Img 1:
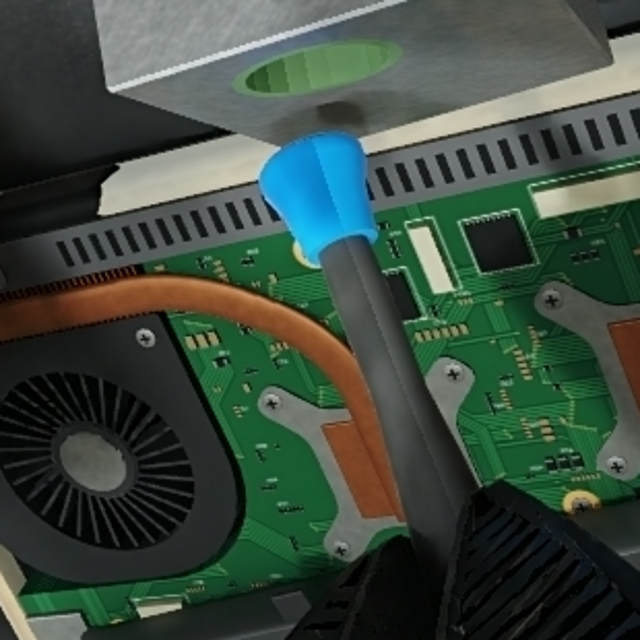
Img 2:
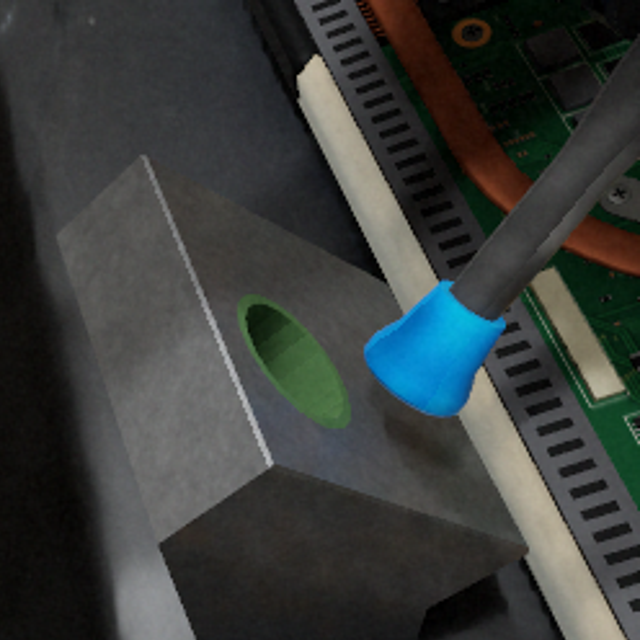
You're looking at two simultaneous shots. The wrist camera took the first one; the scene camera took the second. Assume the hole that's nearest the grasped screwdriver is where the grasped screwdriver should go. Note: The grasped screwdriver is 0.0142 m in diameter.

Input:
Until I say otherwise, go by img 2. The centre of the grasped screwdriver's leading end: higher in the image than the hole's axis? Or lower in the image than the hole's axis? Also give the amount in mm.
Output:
11 mm lower
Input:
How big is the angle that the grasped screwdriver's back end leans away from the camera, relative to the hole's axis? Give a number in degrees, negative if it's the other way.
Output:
-1.0
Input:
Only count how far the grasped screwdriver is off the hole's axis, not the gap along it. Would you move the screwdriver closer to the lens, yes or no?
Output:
Yes
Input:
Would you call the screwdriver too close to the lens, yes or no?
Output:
No
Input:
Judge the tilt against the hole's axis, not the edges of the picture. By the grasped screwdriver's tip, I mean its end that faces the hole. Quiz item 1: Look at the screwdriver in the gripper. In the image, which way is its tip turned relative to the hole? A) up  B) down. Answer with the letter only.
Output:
B
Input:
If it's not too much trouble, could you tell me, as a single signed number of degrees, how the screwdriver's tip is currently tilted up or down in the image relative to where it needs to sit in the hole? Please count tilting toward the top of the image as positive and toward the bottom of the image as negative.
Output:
-15.4°
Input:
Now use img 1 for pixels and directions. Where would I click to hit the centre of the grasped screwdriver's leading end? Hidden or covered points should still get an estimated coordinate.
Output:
[307, 156]
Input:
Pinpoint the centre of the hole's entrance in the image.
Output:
[317, 69]
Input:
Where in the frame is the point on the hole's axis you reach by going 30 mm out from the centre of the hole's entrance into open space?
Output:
[367, 307]
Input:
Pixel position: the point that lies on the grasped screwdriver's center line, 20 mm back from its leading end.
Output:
[360, 293]
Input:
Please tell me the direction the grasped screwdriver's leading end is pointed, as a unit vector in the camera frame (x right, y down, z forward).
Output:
[-0.36, -0.80, 0.49]
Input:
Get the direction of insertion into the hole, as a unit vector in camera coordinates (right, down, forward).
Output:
[-0.21, -0.93, 0.30]
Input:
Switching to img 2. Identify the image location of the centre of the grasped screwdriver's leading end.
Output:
[406, 384]
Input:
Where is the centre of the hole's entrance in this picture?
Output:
[294, 360]
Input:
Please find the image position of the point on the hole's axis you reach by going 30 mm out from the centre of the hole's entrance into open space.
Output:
[487, 218]
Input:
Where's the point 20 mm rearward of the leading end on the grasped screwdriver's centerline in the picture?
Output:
[507, 262]
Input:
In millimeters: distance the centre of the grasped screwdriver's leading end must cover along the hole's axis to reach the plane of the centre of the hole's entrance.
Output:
8 mm
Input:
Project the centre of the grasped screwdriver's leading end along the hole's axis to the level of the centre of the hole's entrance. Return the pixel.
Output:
[355, 418]
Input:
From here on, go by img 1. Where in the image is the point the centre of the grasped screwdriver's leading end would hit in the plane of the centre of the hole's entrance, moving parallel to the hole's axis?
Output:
[295, 96]
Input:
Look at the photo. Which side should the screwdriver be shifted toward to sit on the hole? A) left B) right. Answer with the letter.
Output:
B
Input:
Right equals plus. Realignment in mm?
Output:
4 mm
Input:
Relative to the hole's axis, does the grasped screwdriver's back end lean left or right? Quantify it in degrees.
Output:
9.1° right
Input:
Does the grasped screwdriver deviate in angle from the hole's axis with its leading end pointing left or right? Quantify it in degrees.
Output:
9.1° left
